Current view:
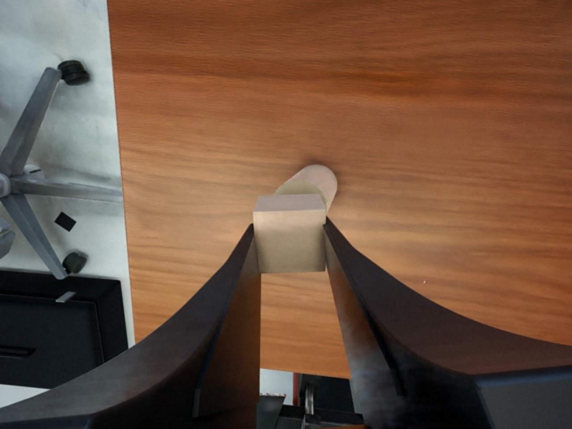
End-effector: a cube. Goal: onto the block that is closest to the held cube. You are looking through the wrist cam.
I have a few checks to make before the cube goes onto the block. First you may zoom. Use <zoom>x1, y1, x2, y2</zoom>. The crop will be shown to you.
<zoom>230, 130, 370, 270</zoom>
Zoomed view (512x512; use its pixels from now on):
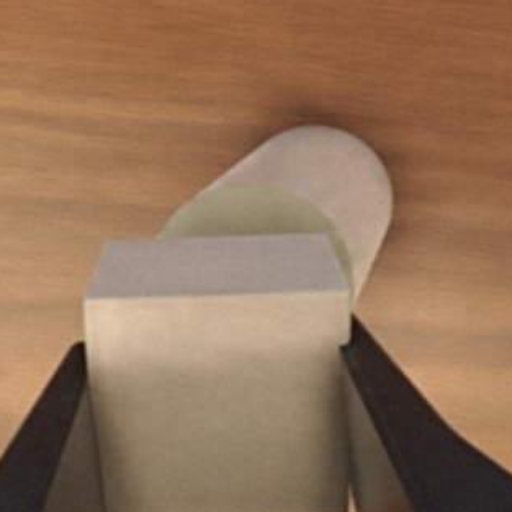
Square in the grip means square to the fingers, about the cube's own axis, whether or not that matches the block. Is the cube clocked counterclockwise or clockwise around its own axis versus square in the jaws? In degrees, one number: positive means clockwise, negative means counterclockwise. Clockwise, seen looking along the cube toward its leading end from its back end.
5
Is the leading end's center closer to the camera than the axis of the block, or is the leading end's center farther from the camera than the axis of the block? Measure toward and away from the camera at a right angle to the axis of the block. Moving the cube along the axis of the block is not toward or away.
farther
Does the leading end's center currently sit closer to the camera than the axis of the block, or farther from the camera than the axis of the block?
farther
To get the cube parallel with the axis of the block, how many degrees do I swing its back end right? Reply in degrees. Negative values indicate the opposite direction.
-4
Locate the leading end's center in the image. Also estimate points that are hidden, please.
(218, 335)
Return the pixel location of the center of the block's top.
(250, 286)
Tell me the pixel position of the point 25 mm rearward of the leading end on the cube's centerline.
(220, 404)
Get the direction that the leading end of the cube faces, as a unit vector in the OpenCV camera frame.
[0.00, -0.30, 0.95]
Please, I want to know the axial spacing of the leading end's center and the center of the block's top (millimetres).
15 mm
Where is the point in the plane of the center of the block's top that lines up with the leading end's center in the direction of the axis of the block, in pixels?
(223, 303)
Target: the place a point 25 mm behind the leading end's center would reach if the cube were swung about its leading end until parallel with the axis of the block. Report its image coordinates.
(206, 403)
